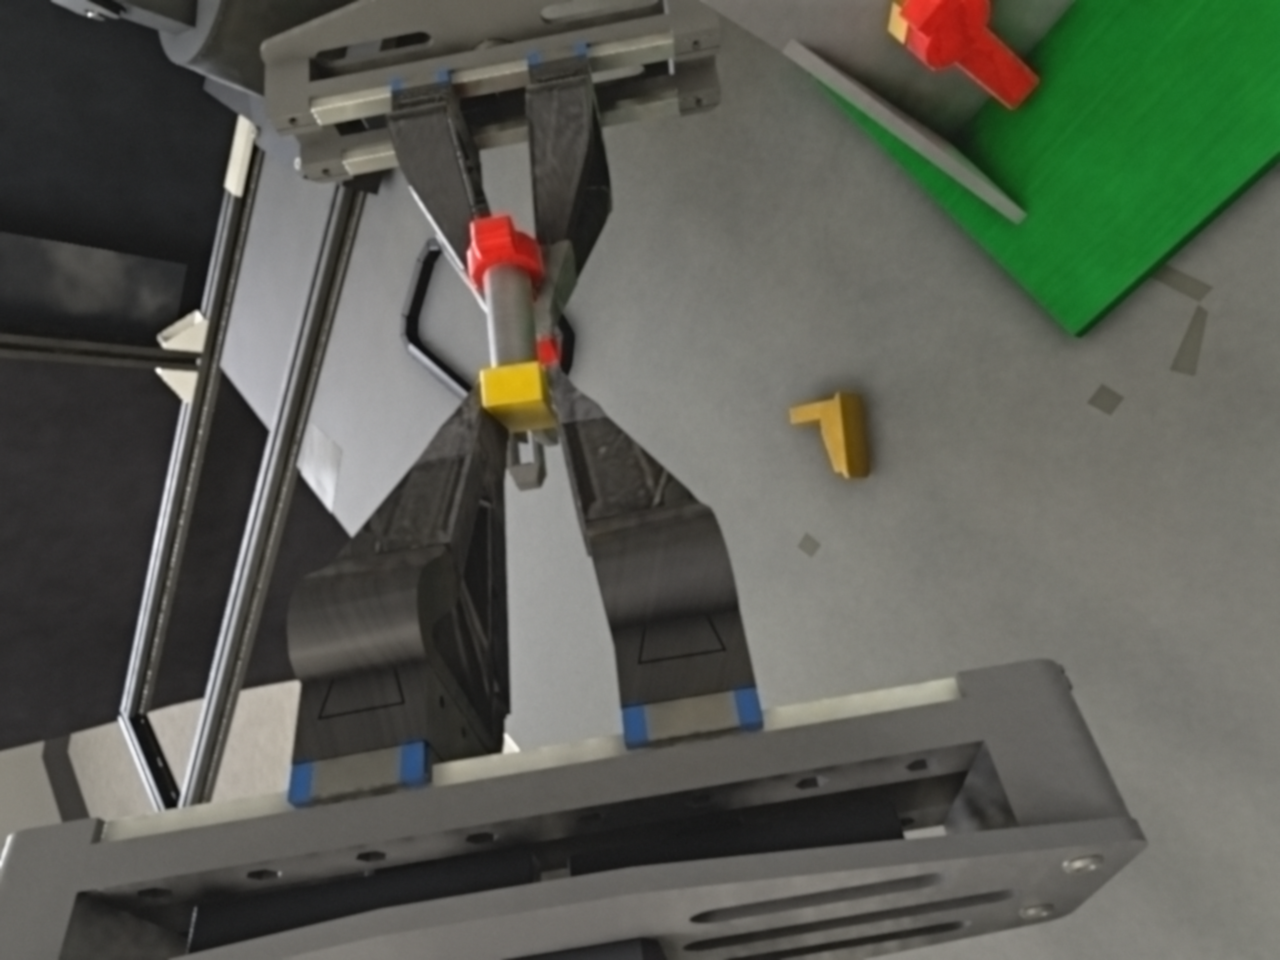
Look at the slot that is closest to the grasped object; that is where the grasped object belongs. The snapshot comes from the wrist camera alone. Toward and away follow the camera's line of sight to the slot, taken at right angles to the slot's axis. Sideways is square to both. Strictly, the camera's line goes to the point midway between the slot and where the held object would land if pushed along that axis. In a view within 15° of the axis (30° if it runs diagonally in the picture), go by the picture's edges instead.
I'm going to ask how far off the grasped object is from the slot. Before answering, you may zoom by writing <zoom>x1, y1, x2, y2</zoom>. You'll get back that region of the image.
<zoom>490, 340, 630, 480</zoom>
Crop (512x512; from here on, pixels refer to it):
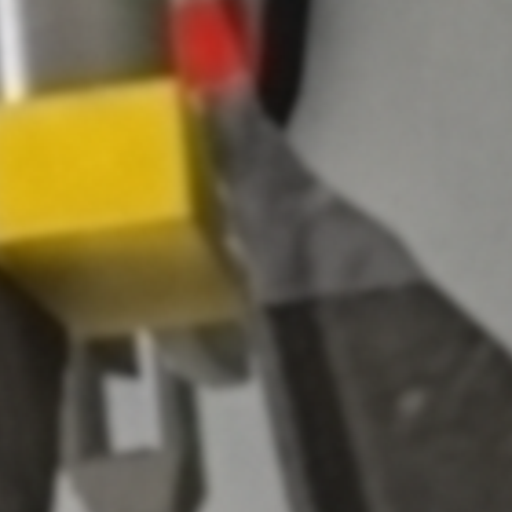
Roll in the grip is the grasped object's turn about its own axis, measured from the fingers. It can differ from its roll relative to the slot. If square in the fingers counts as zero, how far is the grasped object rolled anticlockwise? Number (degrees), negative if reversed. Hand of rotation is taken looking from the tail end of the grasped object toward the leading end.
-3
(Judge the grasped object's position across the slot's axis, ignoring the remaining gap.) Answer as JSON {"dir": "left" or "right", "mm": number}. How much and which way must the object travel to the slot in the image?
{"dir": "left", "mm": 8}
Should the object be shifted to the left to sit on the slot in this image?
Yes
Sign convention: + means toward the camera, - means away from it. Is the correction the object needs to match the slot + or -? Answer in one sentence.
The correction is -.
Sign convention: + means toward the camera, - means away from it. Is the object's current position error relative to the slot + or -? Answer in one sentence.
The error is +.
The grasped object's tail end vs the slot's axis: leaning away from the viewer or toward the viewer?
Toward
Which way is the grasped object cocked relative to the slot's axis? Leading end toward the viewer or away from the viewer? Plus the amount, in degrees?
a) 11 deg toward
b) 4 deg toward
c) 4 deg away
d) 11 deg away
d
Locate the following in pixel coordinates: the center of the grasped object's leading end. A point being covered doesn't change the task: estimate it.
[228, 361]
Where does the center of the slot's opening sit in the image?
[113, 384]
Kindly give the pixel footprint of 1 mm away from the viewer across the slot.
12.7
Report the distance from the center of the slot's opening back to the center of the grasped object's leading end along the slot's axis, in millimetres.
3 mm
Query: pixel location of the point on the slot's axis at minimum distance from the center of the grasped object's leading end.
[102, 366]
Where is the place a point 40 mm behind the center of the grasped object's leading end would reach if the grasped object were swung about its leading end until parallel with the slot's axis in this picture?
[89, 77]
